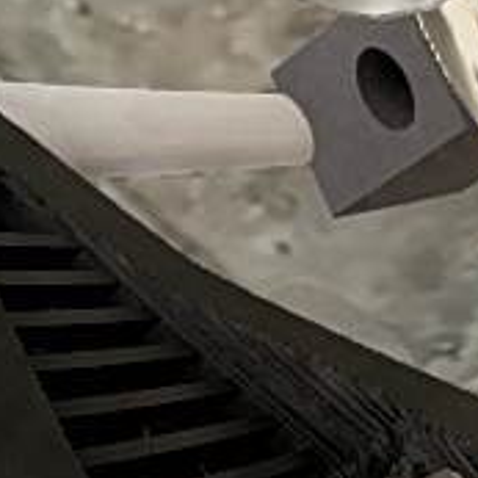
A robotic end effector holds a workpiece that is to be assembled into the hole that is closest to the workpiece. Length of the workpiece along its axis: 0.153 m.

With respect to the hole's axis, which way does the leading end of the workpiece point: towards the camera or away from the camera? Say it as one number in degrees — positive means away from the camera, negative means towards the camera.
+10.2
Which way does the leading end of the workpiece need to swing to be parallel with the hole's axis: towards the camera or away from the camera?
Towards
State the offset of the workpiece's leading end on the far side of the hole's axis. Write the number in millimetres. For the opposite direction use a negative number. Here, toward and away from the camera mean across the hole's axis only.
+3.9
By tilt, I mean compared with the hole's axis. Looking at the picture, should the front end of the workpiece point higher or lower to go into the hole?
higher
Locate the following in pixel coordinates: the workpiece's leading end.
(294,128)
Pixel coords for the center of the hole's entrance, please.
(384,89)
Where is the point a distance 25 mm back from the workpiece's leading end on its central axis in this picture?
(203,130)
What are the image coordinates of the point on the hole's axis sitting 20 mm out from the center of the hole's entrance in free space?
(311,93)
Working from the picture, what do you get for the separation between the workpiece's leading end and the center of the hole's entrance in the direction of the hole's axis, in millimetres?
20.4
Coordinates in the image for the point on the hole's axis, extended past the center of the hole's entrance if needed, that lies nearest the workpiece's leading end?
(309,93)
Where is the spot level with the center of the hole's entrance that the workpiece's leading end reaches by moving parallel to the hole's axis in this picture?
(369,121)
